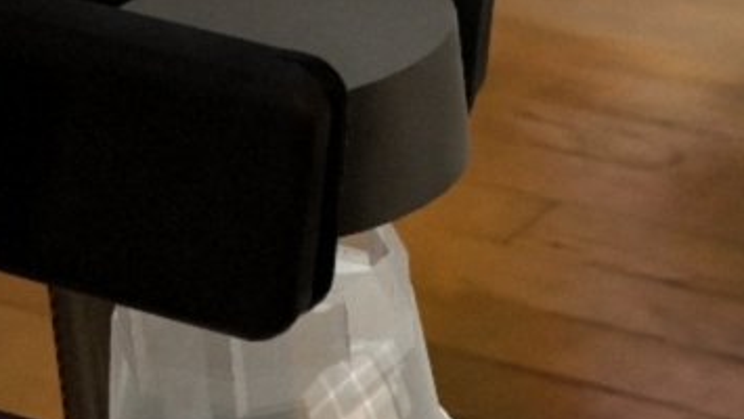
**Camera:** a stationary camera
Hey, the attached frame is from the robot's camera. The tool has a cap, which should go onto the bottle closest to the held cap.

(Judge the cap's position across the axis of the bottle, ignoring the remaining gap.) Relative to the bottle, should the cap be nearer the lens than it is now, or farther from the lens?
Farther
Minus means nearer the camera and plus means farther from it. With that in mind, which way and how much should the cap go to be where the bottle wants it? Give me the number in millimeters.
+2.7 mm
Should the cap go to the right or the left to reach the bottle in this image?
The left
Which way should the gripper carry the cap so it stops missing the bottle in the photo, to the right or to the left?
It should carry it to the left.
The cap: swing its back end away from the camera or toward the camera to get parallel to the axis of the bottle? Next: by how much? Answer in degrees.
Toward, 0.9°
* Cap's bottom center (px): [288, 166]
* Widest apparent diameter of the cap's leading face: 370 px
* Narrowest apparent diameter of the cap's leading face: 152 px
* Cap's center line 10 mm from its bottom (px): [273, 53]
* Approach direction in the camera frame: [0.02, 0.91, 0.42]
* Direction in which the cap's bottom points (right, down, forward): [0.06, 0.91, 0.41]
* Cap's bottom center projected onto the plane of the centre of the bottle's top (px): [296, 263]
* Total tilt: 2.1°
